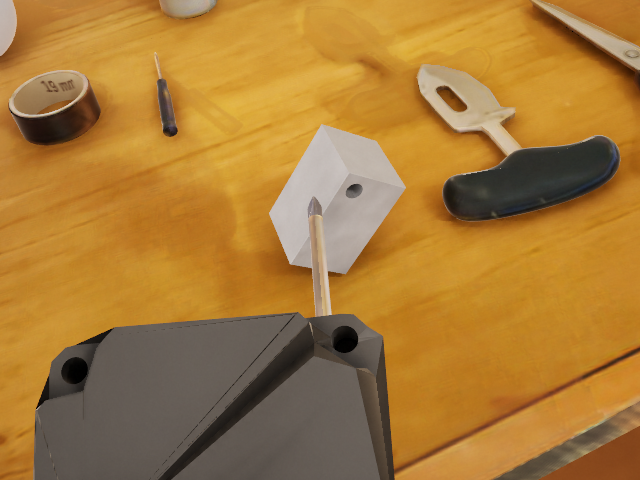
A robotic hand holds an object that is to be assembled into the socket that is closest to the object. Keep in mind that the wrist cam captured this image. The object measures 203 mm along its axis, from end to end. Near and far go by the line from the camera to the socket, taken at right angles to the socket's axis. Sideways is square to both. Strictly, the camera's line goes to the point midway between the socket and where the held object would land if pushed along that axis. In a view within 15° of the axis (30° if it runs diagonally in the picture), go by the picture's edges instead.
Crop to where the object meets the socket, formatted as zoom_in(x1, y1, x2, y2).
zoom_in(250, 130, 410, 290)
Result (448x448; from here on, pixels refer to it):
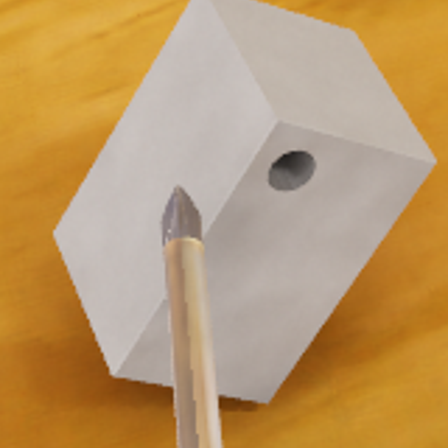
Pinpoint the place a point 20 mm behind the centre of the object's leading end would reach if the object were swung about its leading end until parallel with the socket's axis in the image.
[230, 293]
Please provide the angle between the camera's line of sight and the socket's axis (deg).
45
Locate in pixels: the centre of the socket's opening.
[291, 171]
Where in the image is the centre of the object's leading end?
[178, 186]
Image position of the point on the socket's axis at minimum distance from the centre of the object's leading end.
[300, 187]
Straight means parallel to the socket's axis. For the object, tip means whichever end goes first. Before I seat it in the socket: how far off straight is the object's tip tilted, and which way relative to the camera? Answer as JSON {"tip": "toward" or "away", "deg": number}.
{"tip": "toward", "deg": 4}
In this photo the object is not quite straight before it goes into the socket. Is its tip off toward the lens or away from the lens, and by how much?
Toward the lens, 4°
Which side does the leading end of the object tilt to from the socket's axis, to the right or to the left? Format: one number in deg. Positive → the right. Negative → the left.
16
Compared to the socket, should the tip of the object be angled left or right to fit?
Left.
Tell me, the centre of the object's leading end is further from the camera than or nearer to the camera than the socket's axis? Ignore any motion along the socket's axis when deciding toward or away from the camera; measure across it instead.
nearer
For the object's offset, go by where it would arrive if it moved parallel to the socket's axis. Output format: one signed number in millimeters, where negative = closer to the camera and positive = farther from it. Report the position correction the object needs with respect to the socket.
10.3
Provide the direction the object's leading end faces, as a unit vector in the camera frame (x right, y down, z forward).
[-0.07, -0.80, 0.59]
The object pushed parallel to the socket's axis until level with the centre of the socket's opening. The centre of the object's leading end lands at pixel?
[169, 170]
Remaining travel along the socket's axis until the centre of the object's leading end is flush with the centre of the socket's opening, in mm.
3.3 mm
